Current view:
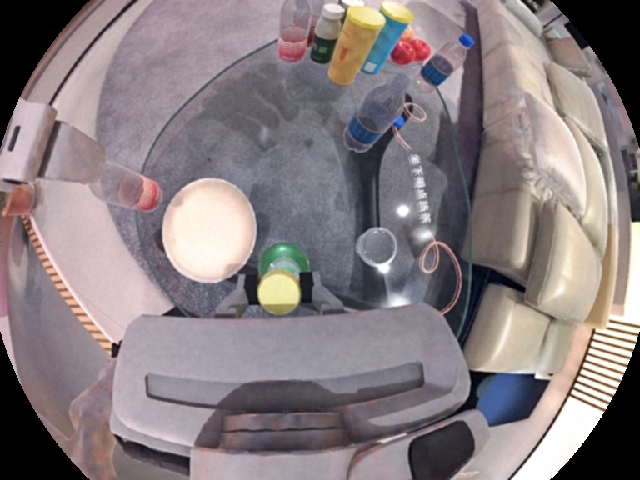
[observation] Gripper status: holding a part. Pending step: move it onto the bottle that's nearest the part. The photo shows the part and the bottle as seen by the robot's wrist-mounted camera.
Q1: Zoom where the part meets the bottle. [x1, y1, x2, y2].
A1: [250, 240, 350, 340]
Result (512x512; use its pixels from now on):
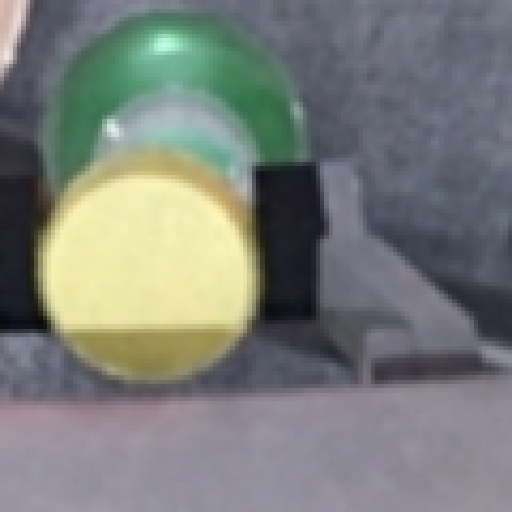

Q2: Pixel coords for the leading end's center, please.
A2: [153, 250]

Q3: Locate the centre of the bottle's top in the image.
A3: [176, 185]

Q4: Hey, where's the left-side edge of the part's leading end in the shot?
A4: [49, 249]

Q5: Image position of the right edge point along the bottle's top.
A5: [247, 184]

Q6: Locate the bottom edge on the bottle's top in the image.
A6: [177, 255]

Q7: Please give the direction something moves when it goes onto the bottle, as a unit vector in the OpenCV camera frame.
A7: [-0.16, 0.01, 0.99]

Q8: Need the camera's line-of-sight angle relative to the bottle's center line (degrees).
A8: 8 deg

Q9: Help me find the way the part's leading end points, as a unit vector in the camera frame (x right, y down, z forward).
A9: [-0.13, 0.02, 0.99]

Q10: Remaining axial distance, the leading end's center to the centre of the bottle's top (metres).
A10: Hard to tell from nearly end-on: probably 0.025 to 0.048 m. A side view would settle it.

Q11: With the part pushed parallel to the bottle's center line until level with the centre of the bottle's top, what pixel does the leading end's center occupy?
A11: [156, 208]

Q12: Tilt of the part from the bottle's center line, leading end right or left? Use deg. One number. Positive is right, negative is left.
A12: 1

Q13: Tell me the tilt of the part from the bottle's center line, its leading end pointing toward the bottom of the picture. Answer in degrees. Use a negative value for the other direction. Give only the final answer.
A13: 1

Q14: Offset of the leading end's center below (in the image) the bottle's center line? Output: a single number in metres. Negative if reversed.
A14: 0.004

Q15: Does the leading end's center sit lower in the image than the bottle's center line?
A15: yes
